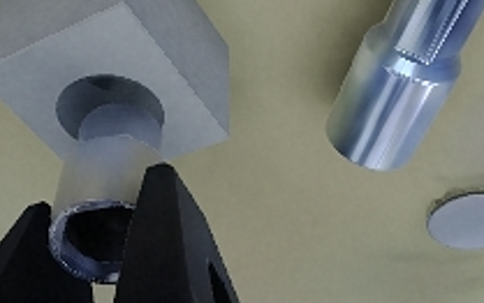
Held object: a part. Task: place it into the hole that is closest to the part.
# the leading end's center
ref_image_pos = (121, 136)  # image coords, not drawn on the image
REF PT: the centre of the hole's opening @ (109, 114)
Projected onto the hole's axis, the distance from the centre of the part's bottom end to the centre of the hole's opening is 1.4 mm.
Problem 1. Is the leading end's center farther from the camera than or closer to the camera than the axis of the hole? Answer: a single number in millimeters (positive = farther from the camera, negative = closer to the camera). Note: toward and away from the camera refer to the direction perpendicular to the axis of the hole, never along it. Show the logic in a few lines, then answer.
Leading end at (121, 136), hole at (109, 114)
Gap along the axis ≈ 1.4 mm
Pushed straight in, it lands at (121, 131)
Its miss has a component of 14.4 px farther from the camera
Scale that way ≈ 4.09 px/mm
Offset = 14.4 / 4.09 = 3.5 mm
Final answer: 3.5
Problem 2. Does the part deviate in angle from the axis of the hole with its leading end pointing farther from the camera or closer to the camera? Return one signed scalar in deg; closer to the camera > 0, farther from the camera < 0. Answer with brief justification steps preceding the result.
Leading end at (121, 136)
20 mm back along its center line: (110, 221)
If it were straight, that would be at (108, 235)
The difference has a component of 12.8 px closer to the camera
At about 3.95 px/mm, that's 12.8 / 3.95 = 3.2 mm
Its rear end leans asin(3.2 / 20) = 9° that way, so its leading end points farther from the camera
Final answer: -9
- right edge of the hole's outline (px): (164, 122)
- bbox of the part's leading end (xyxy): [79, 102, 163, 169]
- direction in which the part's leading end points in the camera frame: [0.08, -0.59, 0.80]
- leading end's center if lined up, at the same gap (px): (109, 120)
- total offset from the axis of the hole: 4.2 mm
